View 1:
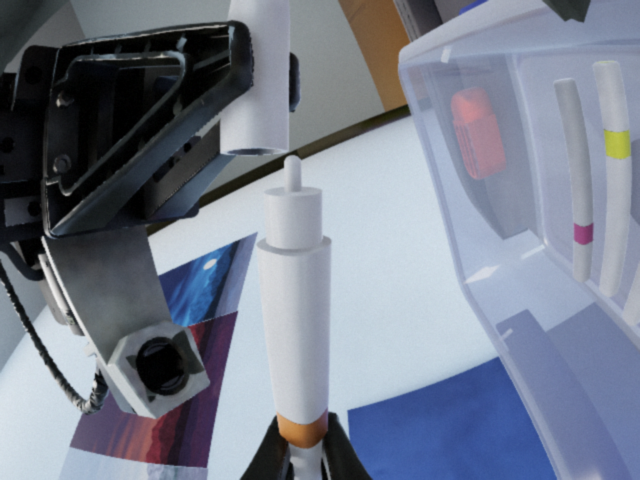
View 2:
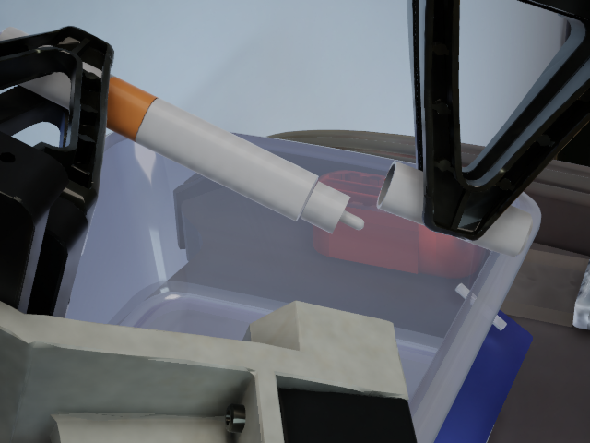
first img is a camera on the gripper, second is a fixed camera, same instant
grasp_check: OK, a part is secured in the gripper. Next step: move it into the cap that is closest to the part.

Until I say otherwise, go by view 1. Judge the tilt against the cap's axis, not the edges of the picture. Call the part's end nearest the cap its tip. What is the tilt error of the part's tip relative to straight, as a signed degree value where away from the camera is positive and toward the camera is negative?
-8.9°

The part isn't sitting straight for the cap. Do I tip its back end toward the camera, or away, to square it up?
Toward

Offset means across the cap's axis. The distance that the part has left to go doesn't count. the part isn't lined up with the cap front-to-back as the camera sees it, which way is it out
forward, toward the camera

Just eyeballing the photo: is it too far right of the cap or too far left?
It's too far right.

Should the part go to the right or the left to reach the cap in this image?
The left

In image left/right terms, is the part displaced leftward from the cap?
No
